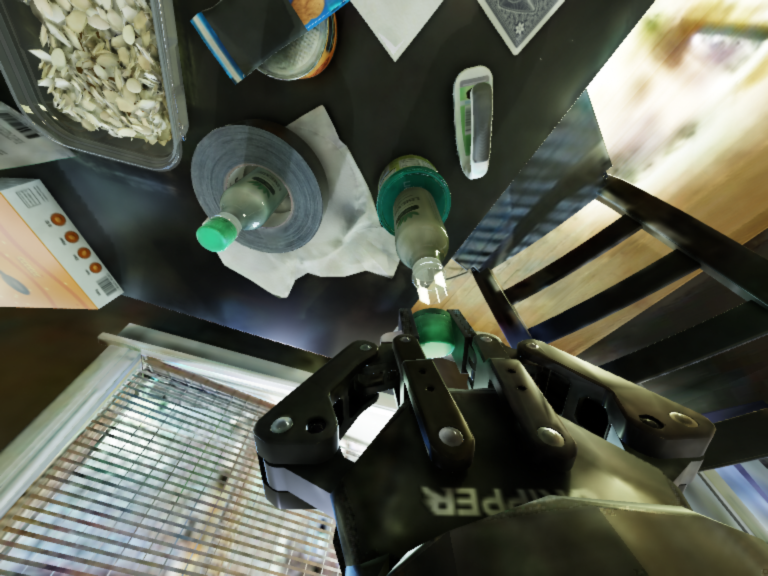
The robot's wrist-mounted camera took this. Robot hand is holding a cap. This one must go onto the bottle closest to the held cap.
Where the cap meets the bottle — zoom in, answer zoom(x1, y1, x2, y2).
zoom(370, 260, 500, 390)
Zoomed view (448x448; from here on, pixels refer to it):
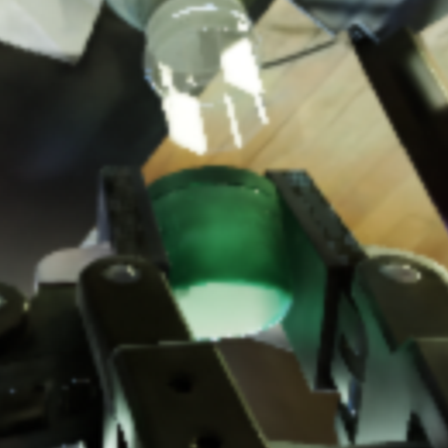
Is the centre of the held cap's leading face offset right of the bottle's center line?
no
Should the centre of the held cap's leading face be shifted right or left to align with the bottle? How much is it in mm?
5.1 mm right
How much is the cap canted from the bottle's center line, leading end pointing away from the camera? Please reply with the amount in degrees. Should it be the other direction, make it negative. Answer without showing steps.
-15
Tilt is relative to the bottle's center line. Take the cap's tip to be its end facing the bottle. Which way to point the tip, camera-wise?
Away from the camera.
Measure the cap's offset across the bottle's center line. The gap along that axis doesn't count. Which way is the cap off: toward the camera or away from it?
Toward the camera, 2.4 mm.
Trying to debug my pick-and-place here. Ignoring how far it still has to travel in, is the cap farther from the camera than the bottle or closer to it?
Closer
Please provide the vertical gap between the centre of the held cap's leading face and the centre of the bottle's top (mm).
25.2
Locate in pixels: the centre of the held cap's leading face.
[205, 202]
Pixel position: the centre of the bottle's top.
[216, 116]
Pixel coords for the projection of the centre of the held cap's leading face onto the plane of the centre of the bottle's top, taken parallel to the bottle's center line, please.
[189, 112]
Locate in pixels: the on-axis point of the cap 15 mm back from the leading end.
[214, 280]
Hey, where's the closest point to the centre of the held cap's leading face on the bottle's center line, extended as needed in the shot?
[235, 206]
